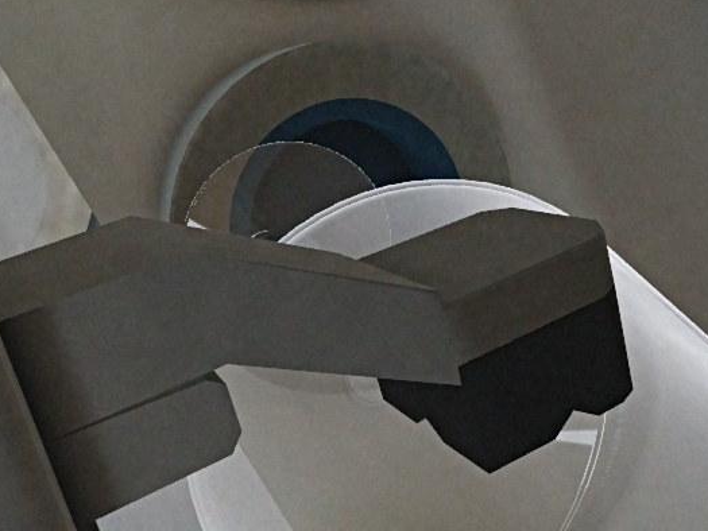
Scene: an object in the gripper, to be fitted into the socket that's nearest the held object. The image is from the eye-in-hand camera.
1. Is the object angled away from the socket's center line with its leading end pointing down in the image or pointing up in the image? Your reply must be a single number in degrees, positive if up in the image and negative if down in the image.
+0.8
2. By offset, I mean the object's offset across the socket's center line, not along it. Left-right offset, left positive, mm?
23.9 mm
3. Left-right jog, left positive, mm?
-23.9 mm
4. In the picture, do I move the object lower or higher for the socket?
Move it higher in the picture.
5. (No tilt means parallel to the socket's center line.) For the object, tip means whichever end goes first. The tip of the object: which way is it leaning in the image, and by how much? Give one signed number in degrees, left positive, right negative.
-4.2°
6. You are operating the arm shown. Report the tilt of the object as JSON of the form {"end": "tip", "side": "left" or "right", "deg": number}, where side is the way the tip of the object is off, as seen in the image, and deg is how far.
{"end": "tip", "side": "right", "deg": 4.2}
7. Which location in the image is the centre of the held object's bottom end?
x=288, y=247
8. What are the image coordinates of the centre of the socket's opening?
x=351, y=222
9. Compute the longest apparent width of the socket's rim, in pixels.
207 px
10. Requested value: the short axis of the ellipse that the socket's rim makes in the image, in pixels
192 px
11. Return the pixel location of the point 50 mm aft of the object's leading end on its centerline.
x=319, y=285
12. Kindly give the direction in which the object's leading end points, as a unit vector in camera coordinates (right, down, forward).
[-0.18, -0.16, 0.97]
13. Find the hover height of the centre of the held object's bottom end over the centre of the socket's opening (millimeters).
3.7 mm
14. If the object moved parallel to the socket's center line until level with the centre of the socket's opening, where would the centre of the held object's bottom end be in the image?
x=285, y=244
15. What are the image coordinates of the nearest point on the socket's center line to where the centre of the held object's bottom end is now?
x=355, y=224
